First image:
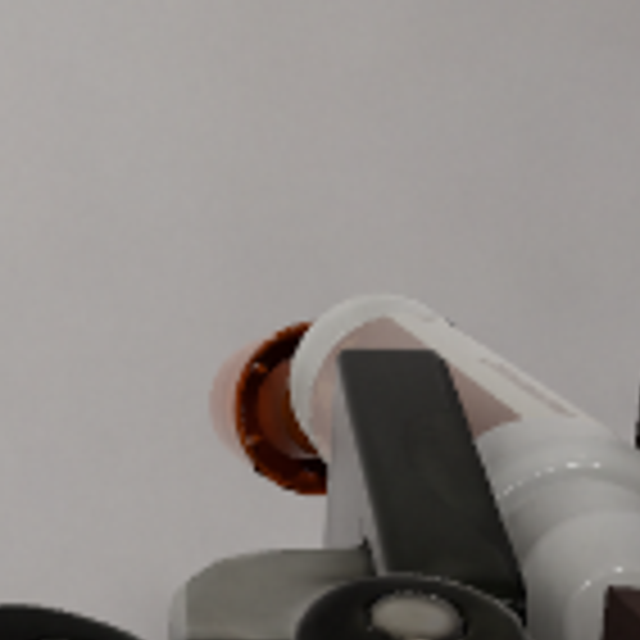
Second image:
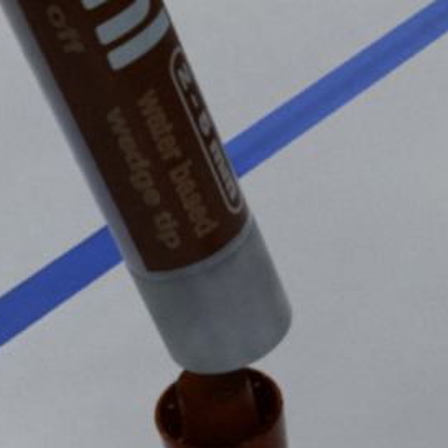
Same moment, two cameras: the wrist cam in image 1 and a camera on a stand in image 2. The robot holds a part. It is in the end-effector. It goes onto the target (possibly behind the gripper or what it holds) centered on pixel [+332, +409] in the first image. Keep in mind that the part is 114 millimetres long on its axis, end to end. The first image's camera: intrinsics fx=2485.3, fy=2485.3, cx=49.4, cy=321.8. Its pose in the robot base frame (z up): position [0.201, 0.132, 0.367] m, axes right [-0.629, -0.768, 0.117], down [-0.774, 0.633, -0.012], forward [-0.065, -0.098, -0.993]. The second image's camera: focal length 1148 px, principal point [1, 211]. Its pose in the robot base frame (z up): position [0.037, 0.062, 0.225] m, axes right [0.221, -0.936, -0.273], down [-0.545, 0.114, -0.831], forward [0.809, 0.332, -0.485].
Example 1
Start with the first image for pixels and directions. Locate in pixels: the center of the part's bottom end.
[378, 382]
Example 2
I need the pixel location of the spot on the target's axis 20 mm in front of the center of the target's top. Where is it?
[381, 414]
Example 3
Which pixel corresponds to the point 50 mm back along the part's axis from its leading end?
[465, 467]
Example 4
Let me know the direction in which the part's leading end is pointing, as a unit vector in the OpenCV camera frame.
[0.00, -0.11, 0.99]
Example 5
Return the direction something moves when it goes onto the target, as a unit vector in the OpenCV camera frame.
[-0.12, 0.01, 0.99]
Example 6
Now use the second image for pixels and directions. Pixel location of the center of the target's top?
[210, 377]
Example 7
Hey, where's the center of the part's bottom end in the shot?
[229, 329]
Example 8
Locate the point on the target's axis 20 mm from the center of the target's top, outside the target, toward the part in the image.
[182, 260]
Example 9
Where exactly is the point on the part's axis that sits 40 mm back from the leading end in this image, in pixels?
[116, 80]
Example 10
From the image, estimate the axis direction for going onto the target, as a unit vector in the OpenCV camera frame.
[0.27, 0.83, 0.49]
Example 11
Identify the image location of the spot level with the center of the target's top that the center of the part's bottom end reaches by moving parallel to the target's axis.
[239, 373]
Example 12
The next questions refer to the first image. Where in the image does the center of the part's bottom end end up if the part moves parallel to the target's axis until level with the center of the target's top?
[359, 381]
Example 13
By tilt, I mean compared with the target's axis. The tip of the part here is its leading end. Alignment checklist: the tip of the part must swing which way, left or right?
left
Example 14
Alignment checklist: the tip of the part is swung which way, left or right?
right
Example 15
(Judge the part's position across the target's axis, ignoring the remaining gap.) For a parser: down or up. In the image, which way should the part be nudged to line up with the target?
down
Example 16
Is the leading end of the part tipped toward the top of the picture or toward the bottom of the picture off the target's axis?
Up
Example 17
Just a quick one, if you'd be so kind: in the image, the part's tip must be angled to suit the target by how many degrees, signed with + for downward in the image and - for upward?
+7°
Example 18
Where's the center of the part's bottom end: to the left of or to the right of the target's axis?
Right
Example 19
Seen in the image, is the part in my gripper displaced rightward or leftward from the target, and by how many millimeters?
Rightward, 2.8 mm
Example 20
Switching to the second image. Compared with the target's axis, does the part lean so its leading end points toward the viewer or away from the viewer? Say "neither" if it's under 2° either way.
neither
